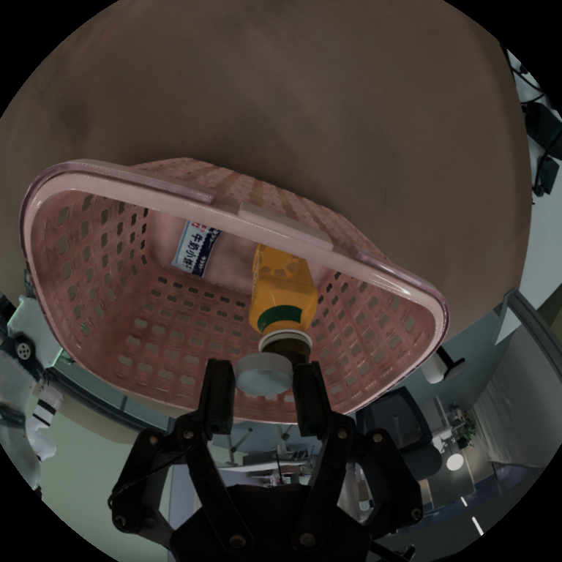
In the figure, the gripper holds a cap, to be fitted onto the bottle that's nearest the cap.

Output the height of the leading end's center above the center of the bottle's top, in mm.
9

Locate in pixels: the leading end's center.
(263, 368)

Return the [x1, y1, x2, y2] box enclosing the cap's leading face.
[235, 351, 292, 381]

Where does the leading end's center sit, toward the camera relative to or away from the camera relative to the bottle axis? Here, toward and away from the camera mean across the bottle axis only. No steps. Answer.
Toward

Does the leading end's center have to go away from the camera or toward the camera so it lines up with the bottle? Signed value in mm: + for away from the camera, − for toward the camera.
8

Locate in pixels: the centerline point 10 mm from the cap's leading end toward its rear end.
(264, 380)

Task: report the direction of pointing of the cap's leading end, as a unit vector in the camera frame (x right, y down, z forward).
[-0.07, -0.58, 0.81]

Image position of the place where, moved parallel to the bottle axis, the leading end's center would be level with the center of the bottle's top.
(263, 358)

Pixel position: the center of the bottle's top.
(287, 363)
